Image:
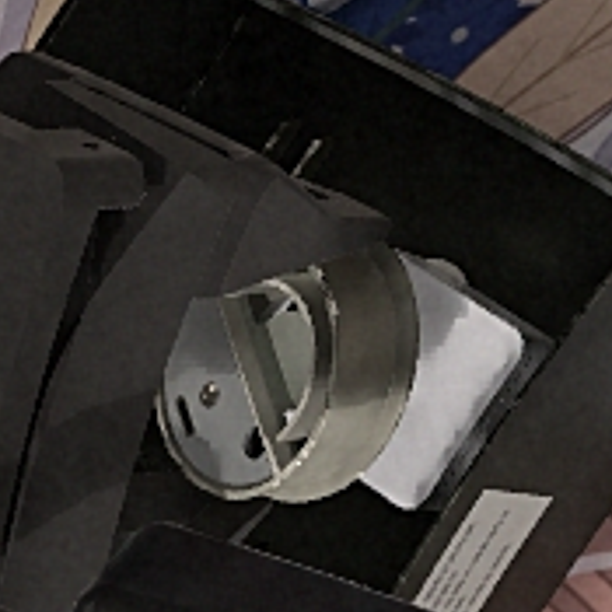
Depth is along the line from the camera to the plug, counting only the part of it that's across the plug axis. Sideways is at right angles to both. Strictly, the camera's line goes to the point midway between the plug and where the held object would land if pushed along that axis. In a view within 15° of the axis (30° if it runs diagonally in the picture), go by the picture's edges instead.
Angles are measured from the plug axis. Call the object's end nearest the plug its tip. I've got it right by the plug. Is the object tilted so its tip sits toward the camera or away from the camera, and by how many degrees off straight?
Tip toward the camera, 5°
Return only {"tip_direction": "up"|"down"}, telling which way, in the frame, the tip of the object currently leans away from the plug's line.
{"tip_direction": "up"}
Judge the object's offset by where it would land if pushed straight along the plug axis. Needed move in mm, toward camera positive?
-2.2 mm
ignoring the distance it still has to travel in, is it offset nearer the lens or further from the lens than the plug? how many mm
nearer the lens, 2.2 mm
